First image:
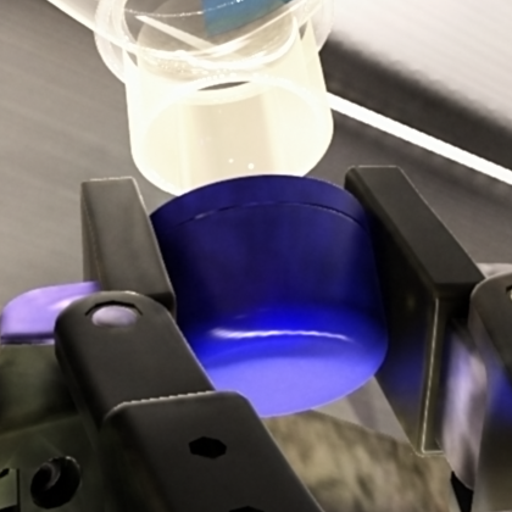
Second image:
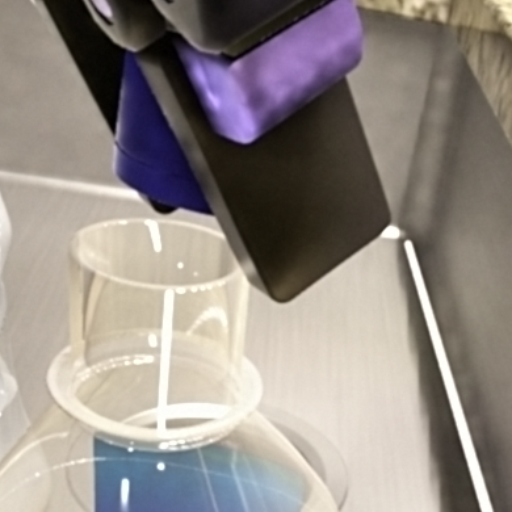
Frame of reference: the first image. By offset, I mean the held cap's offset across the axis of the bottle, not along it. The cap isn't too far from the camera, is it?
Yes, it is.

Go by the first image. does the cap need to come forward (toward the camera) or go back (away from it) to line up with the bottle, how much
forward, 10 mm

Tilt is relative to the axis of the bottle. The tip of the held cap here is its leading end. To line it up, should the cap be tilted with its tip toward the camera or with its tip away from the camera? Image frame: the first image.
Tilt it 6° with its tip away from the camera.
